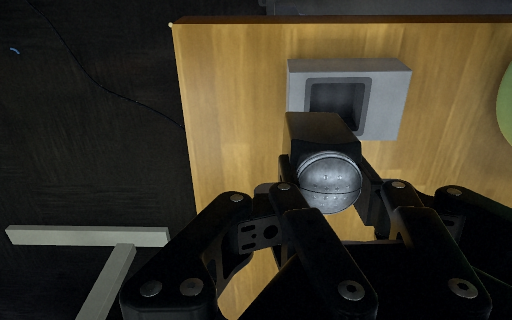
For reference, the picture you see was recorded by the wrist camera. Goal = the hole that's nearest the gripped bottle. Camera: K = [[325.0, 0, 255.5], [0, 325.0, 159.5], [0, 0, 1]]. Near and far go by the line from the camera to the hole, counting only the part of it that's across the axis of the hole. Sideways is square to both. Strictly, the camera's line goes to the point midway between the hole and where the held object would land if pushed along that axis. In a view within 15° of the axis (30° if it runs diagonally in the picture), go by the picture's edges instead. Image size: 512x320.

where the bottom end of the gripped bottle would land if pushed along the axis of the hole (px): (303, 109)
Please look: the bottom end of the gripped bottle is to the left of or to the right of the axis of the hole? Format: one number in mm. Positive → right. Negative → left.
-23
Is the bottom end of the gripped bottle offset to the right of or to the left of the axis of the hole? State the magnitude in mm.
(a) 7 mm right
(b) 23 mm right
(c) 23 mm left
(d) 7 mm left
c
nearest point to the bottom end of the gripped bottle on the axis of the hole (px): (347, 136)
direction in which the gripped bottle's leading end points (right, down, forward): [0.01, -0.41, 0.91]
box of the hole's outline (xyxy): [307, 82, 366, 131]
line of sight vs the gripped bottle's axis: 22°
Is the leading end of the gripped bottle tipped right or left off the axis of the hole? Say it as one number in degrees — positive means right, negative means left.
-4
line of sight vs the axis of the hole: 25°
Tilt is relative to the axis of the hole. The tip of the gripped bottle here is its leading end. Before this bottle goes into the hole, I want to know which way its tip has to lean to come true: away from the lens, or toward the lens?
Toward the lens
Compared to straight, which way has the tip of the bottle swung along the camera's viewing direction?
Away from the camera
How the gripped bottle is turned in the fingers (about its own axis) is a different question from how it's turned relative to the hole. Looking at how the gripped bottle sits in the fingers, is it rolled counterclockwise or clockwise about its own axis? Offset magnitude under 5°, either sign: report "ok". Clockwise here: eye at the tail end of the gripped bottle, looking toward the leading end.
ok
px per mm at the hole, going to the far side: 1.2
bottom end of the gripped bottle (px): (309, 137)
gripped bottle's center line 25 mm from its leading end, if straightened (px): (313, 157)
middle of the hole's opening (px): (335, 108)
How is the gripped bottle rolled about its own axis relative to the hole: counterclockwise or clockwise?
clockwise
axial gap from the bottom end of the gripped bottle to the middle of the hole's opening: 45 mm
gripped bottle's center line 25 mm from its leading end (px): (315, 152)
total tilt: 8°
